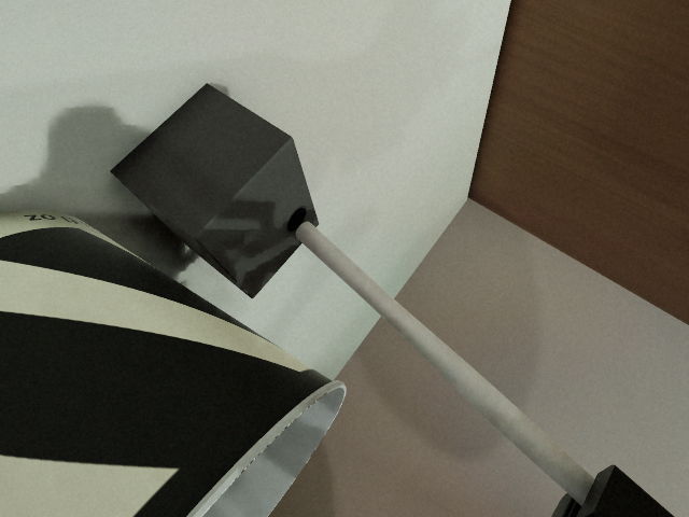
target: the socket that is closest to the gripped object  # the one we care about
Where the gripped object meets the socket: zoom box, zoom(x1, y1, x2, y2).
zoom(250, 170, 360, 280)
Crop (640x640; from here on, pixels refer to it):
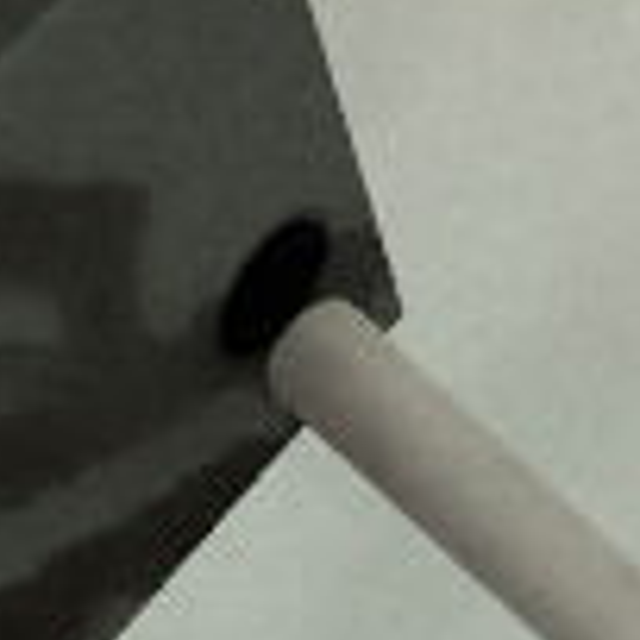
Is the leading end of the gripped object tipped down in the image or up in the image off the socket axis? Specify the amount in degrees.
Up, 6.2°
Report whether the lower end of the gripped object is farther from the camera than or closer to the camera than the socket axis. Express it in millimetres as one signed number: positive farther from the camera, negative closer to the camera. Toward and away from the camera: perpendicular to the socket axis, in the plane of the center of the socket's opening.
-1
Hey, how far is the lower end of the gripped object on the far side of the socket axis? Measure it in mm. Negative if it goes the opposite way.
-1
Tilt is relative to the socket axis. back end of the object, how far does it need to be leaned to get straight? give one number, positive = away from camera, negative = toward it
+7.3°
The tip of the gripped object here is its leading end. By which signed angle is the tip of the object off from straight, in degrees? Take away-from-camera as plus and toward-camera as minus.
+7.3°
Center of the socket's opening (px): [272, 288]
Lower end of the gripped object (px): [311, 348]
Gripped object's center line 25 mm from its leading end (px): [576, 593]
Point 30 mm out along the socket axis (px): [637, 547]
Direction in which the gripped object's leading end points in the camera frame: [-0.67, -0.61, 0.42]
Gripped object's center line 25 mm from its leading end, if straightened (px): [618, 567]
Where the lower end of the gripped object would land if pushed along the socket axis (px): [253, 307]
